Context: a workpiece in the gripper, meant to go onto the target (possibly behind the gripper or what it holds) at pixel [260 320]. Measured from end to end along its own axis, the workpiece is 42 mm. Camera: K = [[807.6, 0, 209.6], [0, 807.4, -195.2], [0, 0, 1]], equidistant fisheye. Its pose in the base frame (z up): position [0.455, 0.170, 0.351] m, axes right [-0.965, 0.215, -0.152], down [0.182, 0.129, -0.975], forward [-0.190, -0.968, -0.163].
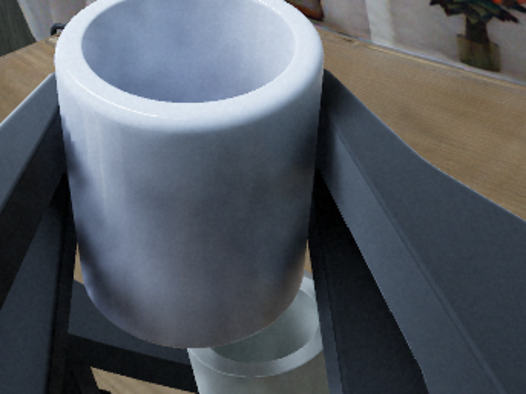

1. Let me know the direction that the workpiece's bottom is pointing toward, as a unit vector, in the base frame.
[0.12, -0.14, -0.98]

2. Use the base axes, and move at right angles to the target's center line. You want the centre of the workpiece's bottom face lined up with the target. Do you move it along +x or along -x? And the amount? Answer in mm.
-x, 9.0 mm

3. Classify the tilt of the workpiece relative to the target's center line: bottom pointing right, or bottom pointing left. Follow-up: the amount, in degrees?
Left, 8 deg

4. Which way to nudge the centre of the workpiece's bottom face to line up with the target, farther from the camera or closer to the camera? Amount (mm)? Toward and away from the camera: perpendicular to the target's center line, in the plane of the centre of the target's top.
Farther, 4.0 mm

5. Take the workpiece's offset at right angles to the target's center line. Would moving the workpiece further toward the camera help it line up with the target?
No

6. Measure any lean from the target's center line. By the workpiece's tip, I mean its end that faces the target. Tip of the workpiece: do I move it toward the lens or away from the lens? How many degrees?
Toward the lens, 7°

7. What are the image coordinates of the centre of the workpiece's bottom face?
(192, 266)

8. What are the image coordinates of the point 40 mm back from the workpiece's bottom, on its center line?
(189, 53)

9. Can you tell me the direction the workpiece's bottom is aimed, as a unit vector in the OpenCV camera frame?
[0.00, 0.96, 0.27]

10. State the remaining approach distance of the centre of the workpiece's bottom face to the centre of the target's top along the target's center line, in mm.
19.0 mm

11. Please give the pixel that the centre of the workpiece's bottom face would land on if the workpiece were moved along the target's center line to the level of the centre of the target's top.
(211, 345)
